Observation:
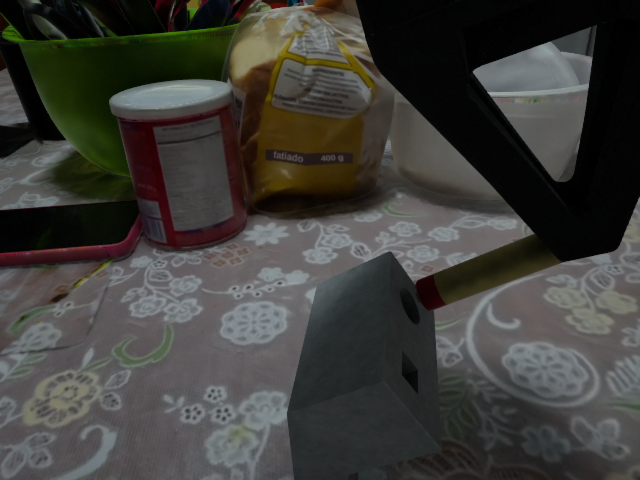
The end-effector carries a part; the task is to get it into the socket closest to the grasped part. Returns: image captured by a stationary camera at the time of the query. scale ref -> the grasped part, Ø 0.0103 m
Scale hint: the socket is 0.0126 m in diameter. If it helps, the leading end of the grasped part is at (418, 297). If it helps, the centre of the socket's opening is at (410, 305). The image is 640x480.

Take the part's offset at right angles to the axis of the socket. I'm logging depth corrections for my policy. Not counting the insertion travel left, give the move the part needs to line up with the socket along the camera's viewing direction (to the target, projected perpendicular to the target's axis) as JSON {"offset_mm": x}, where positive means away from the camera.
{"offset_mm": 3.1}
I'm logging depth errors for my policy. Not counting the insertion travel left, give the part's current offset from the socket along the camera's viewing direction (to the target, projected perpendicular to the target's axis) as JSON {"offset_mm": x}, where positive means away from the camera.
{"offset_mm": -3.1}
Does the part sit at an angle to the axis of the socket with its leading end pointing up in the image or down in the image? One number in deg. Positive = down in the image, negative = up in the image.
-0.9
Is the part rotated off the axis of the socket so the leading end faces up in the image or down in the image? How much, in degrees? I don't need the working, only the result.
0.9° up
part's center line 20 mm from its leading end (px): (479, 274)
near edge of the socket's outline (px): (403, 308)
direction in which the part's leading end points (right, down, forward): [-0.83, 0.39, 0.40]
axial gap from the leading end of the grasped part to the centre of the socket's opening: 4.7 mm
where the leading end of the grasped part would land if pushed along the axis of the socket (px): (405, 302)
